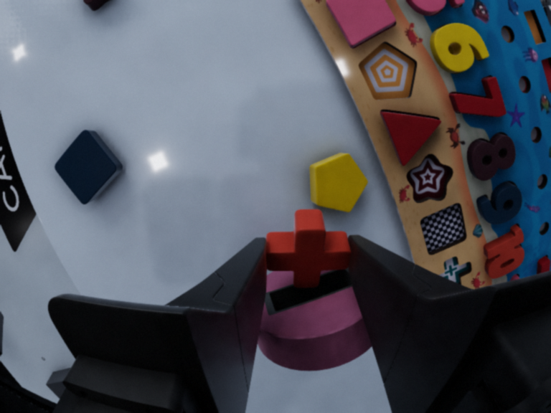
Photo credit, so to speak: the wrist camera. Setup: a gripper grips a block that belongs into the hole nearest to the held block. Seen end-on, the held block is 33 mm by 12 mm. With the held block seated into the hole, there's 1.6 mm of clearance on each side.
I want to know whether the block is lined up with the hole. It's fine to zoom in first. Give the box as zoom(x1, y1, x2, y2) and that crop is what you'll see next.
zoom(220, 210, 410, 400)
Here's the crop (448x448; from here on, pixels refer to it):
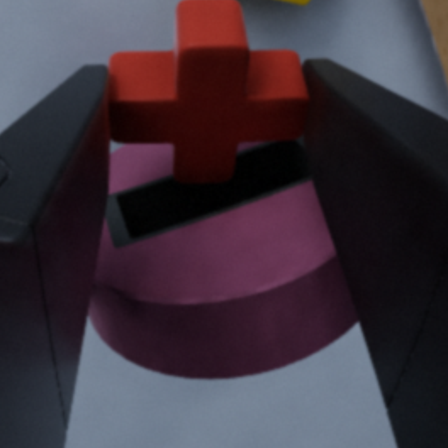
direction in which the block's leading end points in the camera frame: [0.02, 0.81, 0.59]
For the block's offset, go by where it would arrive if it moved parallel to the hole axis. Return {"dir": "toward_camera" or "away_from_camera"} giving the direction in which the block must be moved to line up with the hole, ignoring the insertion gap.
{"dir": "toward_camera"}
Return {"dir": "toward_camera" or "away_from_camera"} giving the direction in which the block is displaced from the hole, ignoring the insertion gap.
{"dir": "away_from_camera"}
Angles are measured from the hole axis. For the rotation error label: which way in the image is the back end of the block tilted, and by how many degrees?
Right, 12°
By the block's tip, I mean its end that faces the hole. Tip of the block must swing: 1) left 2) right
2
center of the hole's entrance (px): (217, 185)
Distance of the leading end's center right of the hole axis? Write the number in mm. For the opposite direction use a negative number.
-2
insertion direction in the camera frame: [0.25, 0.93, 0.26]
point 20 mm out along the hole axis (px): (194, 88)
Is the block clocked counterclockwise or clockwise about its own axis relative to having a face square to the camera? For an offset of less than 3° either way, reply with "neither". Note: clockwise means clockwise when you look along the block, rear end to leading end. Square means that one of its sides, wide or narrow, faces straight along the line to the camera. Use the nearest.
counterclockwise
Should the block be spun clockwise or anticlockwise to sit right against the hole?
anticlockwise
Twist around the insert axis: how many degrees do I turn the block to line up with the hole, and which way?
15°, counterclockwise
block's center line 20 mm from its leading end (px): (207, 81)
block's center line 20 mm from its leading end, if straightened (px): (177, 62)
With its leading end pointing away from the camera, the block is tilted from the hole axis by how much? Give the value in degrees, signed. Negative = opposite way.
21
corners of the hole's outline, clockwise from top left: (115, 196), (291, 136), (325, 170), (130, 239)
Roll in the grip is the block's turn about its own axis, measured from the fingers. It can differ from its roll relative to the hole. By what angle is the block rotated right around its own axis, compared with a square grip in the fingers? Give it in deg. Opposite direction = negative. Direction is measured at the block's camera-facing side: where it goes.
-1
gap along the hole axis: 4 mm
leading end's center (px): (200, 159)
